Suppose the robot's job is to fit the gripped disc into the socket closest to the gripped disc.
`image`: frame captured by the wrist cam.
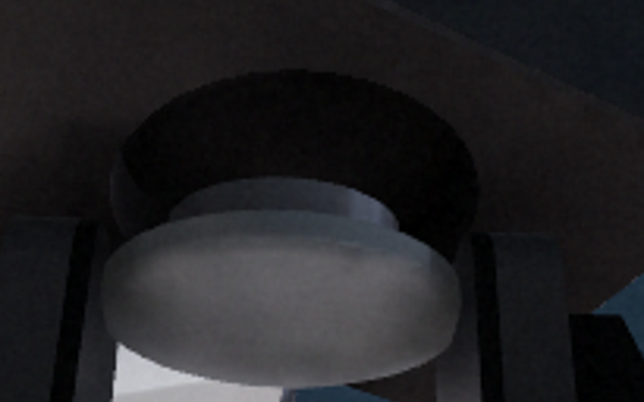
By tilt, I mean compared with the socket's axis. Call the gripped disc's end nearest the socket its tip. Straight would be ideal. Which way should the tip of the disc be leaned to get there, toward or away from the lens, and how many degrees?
Away from the lens, 13°

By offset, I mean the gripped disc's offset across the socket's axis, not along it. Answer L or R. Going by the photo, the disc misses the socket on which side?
L

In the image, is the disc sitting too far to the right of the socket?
No
